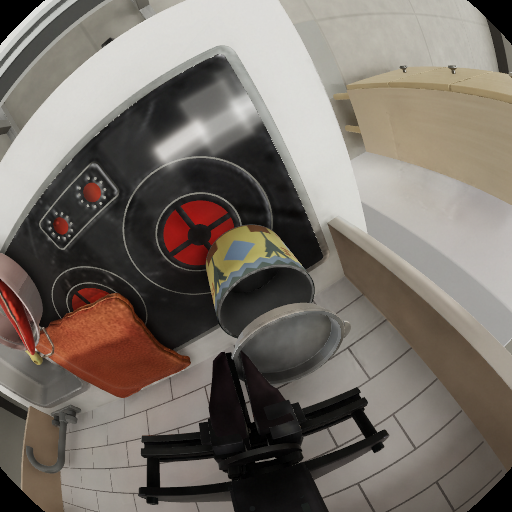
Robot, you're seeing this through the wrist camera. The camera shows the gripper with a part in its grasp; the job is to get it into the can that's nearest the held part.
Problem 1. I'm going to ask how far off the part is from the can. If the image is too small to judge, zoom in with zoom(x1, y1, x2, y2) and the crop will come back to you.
zoom(140, 220, 320, 400)
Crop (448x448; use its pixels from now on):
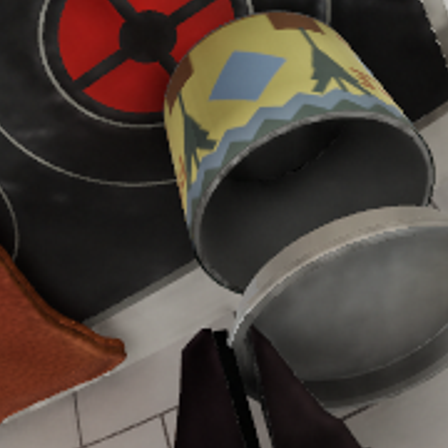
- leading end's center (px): (362, 303)
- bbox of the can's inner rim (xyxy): [201, 118, 426, 294]
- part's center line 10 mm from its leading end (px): (377, 336)
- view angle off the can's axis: 50°
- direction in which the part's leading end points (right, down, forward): [-0.24, -0.47, 0.85]
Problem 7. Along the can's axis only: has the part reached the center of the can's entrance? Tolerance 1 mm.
no
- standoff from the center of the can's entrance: 23.1 mm
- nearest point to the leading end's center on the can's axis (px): (355, 289)
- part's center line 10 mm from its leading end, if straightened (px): (379, 337)
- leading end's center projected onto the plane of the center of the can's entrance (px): (327, 233)
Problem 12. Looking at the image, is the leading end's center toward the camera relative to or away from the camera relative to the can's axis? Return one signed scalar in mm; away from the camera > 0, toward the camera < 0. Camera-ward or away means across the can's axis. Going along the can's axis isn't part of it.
6.7
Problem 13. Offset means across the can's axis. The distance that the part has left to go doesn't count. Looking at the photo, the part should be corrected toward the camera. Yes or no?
Yes
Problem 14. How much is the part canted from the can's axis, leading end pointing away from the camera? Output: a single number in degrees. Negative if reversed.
5
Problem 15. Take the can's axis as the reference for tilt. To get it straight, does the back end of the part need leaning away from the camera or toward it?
Away from the camera
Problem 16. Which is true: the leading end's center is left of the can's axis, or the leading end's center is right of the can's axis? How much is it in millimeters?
right, 0.1 mm
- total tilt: 5°
